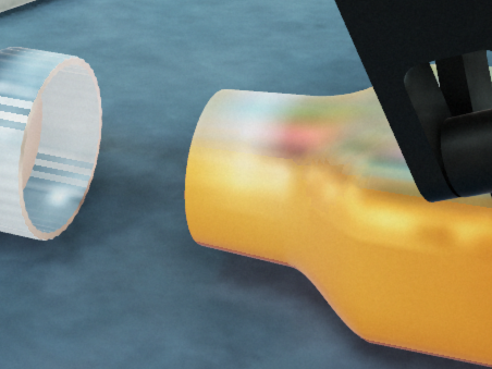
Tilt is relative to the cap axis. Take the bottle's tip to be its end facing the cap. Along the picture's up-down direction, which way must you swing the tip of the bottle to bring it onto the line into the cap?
Upward
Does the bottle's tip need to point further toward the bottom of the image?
No
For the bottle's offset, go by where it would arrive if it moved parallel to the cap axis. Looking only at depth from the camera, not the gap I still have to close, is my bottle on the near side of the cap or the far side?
It's on the far side.
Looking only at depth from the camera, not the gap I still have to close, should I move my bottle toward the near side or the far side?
Toward the near side.
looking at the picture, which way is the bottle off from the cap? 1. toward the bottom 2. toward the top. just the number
2
